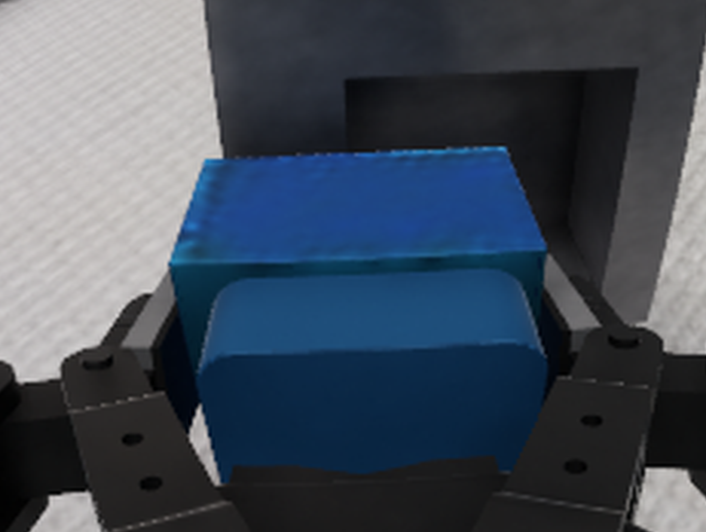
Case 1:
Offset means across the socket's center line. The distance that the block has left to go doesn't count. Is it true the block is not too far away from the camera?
No
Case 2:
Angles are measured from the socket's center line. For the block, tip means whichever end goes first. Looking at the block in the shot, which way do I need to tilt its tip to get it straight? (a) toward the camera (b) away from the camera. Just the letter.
a
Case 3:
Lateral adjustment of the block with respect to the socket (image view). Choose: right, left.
Right
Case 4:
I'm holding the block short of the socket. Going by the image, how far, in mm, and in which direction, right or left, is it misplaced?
32 mm, left
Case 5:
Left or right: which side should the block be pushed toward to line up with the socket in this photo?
right
